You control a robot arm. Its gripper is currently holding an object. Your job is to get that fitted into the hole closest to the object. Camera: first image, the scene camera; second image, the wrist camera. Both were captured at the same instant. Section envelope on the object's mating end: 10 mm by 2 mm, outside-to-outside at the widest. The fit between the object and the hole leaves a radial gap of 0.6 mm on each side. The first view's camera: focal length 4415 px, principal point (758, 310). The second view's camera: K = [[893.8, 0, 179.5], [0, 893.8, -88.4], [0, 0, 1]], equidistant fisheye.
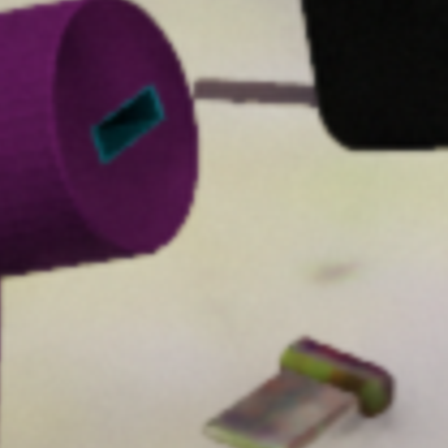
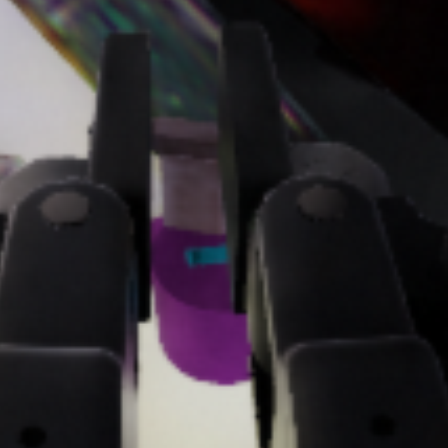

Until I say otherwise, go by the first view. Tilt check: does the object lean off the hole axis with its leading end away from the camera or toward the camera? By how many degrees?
1° toward

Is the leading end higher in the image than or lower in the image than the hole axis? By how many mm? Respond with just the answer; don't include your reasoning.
1.5 mm higher

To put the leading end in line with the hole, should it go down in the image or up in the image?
Down

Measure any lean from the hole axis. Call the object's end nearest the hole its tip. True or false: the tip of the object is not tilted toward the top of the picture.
False

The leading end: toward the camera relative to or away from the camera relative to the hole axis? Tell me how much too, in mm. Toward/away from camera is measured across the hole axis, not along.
4.7 mm away

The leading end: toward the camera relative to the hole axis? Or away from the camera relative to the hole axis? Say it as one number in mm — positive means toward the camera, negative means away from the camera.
-4.7

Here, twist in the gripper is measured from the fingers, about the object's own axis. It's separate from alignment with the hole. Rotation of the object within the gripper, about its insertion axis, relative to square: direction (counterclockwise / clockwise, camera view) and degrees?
clockwise, 19°

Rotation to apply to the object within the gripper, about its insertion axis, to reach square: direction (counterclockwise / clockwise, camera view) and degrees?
counterclockwise, 19°

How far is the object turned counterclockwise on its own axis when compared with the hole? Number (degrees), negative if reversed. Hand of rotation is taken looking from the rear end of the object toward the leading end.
-24
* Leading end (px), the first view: (220, 91)
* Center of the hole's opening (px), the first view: (128, 123)
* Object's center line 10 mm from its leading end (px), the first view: (313, 96)
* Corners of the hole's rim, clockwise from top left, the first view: (94, 128), (149, 87), (160, 118), (105, 160)
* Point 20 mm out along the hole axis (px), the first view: (309, 92)
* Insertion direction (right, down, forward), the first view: [-0.90, 0.13, 0.42]
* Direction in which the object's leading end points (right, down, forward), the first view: [-0.92, -0.07, 0.38]
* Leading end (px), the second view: (193, 228)
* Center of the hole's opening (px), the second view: (224, 253)
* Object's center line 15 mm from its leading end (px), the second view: (191, 152)
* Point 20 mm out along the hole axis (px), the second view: (222, 172)
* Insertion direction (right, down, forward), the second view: [0.04, 0.87, 0.49]
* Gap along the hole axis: 7.7 mm
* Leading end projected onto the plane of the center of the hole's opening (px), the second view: (195, 257)
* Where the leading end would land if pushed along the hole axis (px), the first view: (151, 103)
